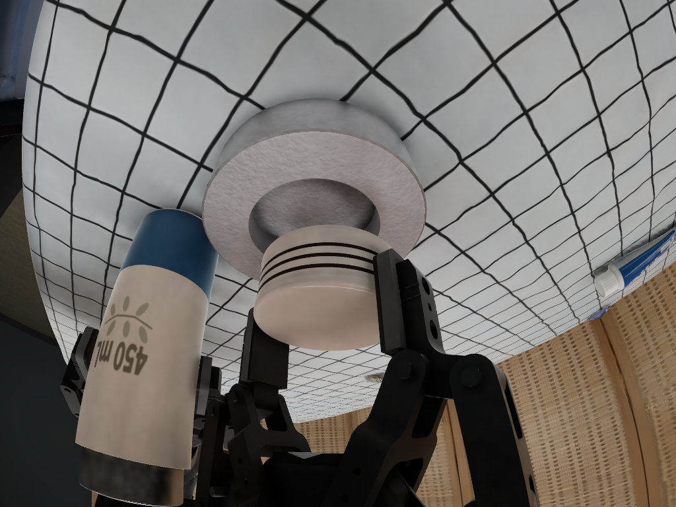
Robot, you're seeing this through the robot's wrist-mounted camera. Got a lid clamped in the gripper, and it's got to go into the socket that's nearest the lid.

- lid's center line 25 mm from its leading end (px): [329, 321]
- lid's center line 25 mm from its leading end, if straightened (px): [333, 321]
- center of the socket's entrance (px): [314, 231]
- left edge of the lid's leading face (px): [263, 270]

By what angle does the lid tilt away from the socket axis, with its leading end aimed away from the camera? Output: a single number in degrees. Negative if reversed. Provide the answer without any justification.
0
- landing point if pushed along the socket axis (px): [328, 231]
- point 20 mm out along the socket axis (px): [314, 262]
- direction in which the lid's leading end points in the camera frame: [0.00, -0.78, 0.62]
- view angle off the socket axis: 47°
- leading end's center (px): [330, 272]

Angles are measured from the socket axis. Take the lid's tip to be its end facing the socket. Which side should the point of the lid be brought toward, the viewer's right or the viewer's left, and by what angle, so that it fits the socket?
The viewer's left, 4°

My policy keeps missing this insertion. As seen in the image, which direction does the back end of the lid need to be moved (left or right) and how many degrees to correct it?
Right, 4 degrees
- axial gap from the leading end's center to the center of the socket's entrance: 25.2 mm
